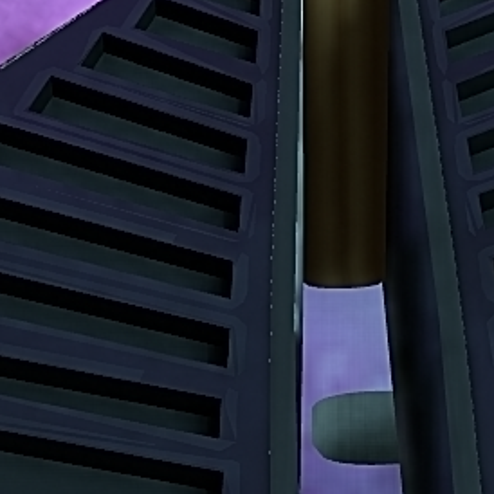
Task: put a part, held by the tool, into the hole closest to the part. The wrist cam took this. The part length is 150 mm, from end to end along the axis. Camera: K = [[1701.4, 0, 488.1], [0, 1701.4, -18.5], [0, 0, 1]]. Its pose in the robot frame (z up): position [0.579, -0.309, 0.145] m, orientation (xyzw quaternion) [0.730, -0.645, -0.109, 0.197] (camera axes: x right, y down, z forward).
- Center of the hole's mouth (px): [383, 426]
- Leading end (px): [343, 277]
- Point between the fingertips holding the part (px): [343, 94]
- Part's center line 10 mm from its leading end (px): [344, 146]
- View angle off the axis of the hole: 50°
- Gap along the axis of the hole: 12.6 mm
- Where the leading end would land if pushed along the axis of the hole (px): [342, 423]
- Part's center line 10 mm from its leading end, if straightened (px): [343, 151]
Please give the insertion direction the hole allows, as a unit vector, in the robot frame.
[-0.99, -0.11, 0.00]
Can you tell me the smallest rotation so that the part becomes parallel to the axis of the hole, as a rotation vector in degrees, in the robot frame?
[0, -4, 0]
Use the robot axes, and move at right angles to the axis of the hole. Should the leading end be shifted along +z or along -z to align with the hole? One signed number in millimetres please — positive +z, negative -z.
0.5
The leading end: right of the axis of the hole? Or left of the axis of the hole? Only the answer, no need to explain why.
Left
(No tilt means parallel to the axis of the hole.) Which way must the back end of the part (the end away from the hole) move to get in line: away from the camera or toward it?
Toward it
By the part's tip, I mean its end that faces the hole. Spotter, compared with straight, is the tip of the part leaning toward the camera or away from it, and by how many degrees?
Toward the camera, 4°
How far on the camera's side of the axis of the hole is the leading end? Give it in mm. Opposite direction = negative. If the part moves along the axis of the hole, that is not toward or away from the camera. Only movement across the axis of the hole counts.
-0.4
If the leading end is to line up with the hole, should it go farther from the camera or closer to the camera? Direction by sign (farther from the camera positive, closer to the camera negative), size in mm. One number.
-0.4
